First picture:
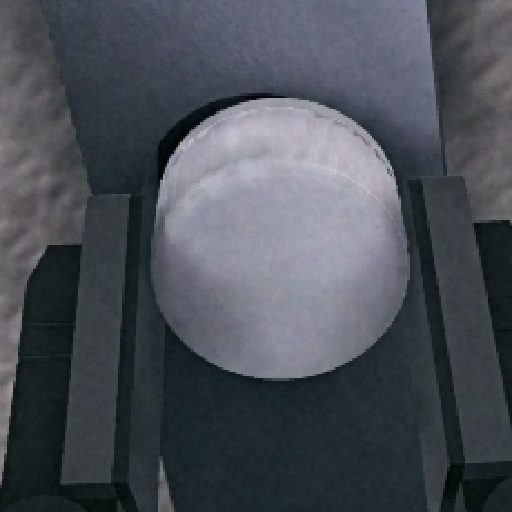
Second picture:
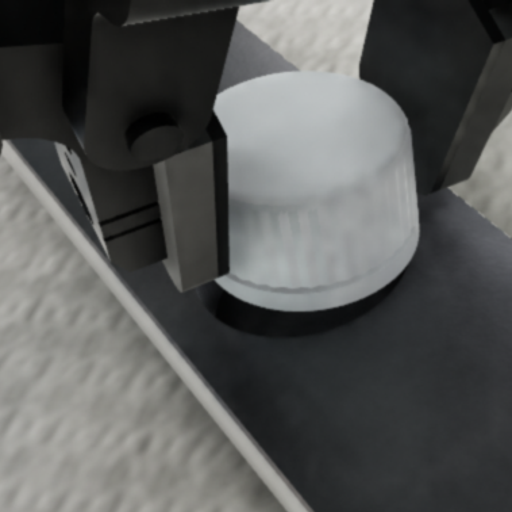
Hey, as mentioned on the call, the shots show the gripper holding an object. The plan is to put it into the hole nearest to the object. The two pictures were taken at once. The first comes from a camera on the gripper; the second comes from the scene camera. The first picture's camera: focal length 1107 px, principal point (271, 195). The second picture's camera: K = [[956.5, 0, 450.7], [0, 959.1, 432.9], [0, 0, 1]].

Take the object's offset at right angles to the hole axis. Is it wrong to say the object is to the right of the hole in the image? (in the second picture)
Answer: No
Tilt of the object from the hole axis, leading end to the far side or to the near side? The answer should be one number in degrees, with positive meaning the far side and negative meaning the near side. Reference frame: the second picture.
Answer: -1
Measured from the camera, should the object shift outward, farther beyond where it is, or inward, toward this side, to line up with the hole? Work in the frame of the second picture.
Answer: Inward
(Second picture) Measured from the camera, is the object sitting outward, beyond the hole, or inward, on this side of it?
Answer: Outward
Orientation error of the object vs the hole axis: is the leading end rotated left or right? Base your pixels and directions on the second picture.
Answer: Left
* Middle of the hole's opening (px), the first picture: (262, 206)
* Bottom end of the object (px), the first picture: (278, 208)
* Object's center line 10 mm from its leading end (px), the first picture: (279, 245)
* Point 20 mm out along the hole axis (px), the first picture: (247, 285)
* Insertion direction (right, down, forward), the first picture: [0.08, -0.46, 0.89]
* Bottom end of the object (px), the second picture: (311, 236)
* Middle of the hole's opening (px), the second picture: (302, 253)
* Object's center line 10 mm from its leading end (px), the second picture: (301, 180)
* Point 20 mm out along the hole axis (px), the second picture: (268, 142)
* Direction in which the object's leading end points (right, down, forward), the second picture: [0.02, 0.62, 0.79]
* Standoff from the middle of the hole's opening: 1.7 mm
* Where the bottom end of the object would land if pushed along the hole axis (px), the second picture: (313, 244)
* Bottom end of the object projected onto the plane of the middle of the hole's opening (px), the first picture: (279, 202)
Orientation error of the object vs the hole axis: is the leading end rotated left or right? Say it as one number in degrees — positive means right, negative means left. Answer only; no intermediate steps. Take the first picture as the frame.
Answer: -5
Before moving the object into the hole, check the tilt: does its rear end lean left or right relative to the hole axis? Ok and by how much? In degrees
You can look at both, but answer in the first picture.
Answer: Right, 5°
